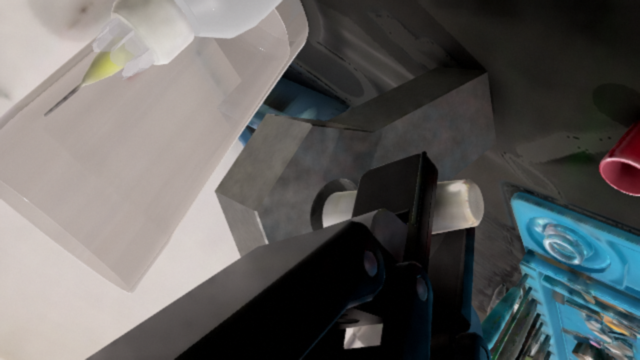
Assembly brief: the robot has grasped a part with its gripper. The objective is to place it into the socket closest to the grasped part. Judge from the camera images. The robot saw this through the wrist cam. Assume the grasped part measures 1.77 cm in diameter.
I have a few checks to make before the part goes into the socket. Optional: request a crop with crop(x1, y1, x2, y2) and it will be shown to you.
crop(230, 40, 550, 360)
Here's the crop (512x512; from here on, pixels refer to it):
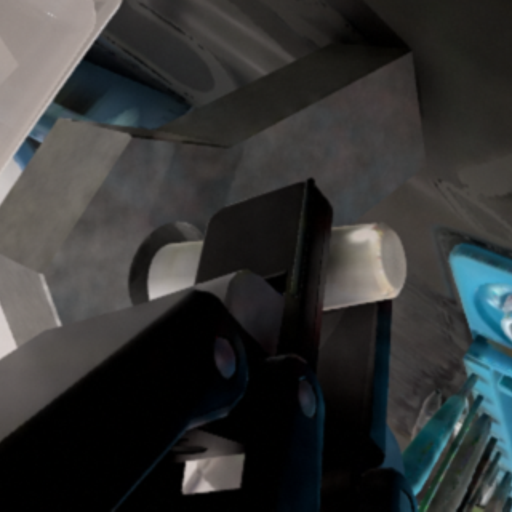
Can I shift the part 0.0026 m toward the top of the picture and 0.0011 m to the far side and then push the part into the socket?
Not yet. Swing the part's rear end 24.3° toward the bottom of the picture and 5.6° to the near side, pivoting on its leading end. Then make that move, and guide it straight in.
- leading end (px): (175,289)
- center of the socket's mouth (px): (171,273)
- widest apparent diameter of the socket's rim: 106 px
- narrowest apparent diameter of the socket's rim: 78 px
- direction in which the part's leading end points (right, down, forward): [-0.77, 0.16, 0.62]
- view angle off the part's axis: 53.0°
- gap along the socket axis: 0.0042 m
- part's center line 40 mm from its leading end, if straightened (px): (335,358)
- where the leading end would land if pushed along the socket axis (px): (162,284)
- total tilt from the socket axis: 24.9°
